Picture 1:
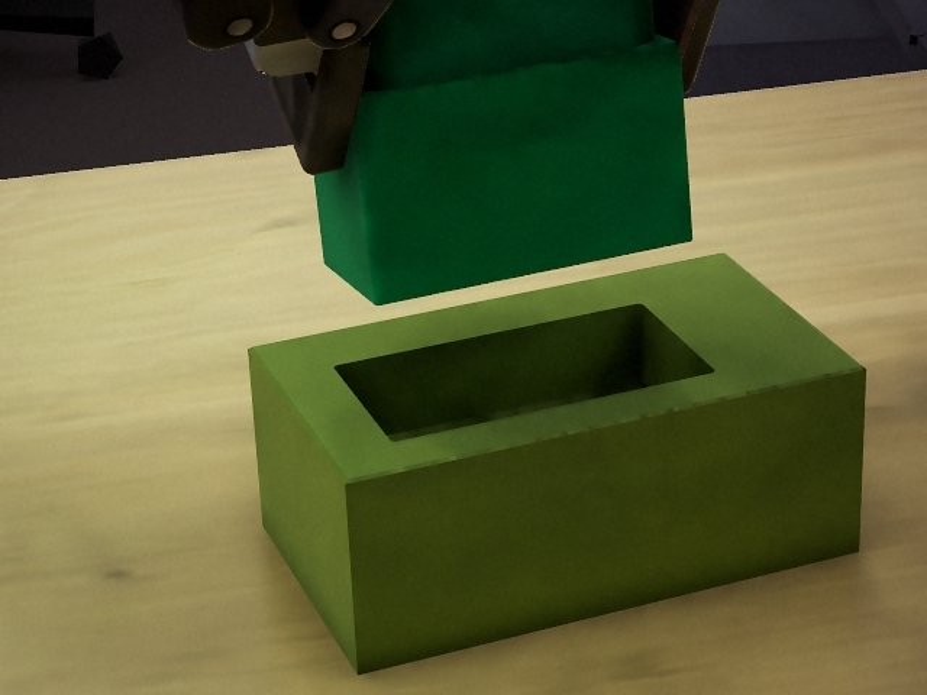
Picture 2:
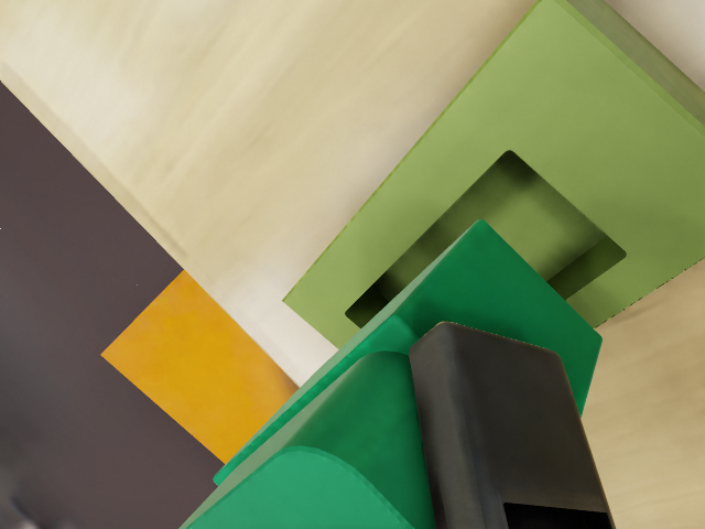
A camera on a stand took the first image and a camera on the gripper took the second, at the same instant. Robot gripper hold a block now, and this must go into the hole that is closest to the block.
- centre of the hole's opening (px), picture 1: (522, 369)
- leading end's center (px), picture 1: (507, 252)
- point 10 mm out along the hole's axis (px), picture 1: (521, 322)
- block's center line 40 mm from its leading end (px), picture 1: (487, 42)
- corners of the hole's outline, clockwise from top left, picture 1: (332, 366), (641, 302), (716, 372), (391, 442)
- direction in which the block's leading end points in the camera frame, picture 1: [0.09, 0.94, 0.33]
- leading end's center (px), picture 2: (434, 360)
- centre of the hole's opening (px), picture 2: (466, 288)
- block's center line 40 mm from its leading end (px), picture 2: (341, 493)
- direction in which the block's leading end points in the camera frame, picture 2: [0.48, -0.40, 0.78]
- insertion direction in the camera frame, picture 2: [0.38, -0.49, 0.79]
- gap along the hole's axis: 25.4 mm
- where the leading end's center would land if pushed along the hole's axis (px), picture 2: (461, 296)
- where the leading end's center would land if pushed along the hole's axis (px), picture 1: (510, 373)

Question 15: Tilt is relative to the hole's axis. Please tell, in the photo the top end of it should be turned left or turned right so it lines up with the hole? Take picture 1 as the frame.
right

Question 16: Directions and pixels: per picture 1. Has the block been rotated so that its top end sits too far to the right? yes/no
no

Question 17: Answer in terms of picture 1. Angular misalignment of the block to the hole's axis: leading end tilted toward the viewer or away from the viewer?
toward

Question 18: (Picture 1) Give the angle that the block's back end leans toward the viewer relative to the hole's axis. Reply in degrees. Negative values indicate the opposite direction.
-7

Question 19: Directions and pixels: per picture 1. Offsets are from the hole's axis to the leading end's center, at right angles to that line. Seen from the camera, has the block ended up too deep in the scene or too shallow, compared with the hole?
Too shallow

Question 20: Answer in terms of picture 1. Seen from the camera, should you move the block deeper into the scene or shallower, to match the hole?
Deeper

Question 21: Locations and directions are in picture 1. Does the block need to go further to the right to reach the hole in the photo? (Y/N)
Y

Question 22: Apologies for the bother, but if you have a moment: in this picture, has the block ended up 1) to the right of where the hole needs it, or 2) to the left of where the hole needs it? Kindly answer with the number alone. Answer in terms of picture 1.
2

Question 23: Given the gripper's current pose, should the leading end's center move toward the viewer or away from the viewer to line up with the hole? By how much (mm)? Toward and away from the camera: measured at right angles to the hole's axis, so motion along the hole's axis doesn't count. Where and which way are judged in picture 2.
toward, 2.9 mm
